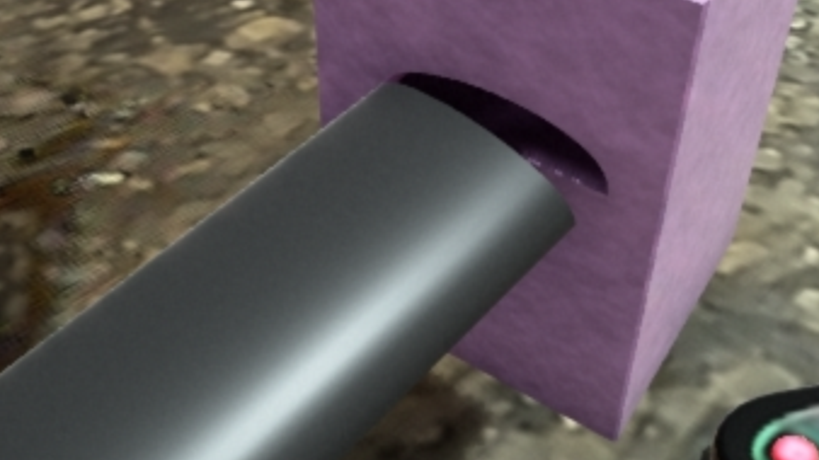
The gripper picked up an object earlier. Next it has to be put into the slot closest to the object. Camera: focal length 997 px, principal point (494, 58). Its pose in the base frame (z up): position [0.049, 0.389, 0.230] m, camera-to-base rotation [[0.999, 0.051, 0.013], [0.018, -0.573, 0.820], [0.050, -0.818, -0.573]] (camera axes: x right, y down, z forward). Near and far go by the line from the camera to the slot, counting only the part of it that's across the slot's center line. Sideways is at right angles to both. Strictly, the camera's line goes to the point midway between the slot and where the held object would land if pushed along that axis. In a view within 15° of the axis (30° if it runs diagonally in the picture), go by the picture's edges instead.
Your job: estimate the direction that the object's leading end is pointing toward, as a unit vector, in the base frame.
[0.65, 0.74, 0.17]
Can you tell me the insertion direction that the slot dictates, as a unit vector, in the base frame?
[0.50, 0.87, 0.00]
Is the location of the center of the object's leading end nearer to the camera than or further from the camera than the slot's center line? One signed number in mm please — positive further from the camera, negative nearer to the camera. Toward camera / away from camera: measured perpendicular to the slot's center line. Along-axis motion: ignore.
-0.5
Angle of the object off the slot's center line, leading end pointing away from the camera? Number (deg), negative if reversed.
-14.1
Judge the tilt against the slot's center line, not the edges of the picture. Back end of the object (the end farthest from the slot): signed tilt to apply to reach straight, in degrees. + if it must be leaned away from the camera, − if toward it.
-14.1°
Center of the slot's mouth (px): (489, 118)
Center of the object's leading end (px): (468, 135)
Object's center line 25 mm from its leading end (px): (335, 247)
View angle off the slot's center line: 46.9 deg
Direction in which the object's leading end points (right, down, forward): [0.67, -0.53, 0.52]
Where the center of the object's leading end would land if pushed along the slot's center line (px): (489, 115)
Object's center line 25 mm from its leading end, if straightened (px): (360, 242)
